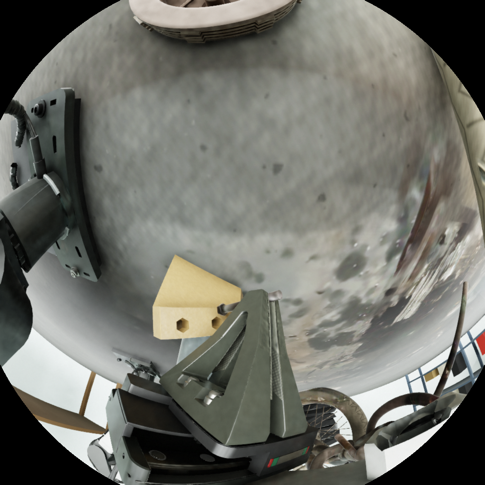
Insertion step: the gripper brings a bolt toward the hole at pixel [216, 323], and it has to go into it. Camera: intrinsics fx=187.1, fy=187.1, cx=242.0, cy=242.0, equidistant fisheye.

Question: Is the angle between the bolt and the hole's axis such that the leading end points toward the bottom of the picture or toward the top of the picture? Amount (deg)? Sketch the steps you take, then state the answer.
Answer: Leading end at (221, 310)
50 mm back along its center line: (275, 295)
If it were straight, that would be at (274, 305)
The difference has a component of 10.3 px toward the top of the picture
At about 1.77 px/mm, that's 10.3 / 1.77 = 5.8 mm
Its rear end leans asin(5.8 / 50) = 7° that way, so its leading end points toward the bottom of the picture
=> 7° down
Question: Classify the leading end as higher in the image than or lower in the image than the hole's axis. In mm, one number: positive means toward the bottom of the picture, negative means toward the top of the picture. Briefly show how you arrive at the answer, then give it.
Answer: Leading end at (221, 310), hole at (216, 323)
Gap along the axis ≈ 4.4 mm
Pushed straight in, it lands at (217, 310)
Its miss has a component of 13.1 px toward the top of the picture
Scale that way ≈ 1.3 px/mm
Offset = 13.1 / 1.3 = 10.1 mm
=> -10.1
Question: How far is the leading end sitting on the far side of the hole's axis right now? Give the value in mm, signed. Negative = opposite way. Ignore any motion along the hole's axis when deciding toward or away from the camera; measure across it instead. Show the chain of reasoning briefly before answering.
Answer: Leading end at (221, 310), hole at (216, 323)
Gap along the axis ≈ 4.4 mm
Pushed straight in, it lands at (217, 310)
Its miss has a component of 0.8 px to the far side
Scale that way ≈ 1.1 px/mm
Offset = 0.8 / 1.1 = 0.7 mm
=> 0.7
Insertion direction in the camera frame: [-0.66, 0.30, 0.68]
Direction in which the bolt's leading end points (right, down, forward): [-0.69, 0.40, 0.61]
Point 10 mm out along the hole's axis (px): (224, 323)
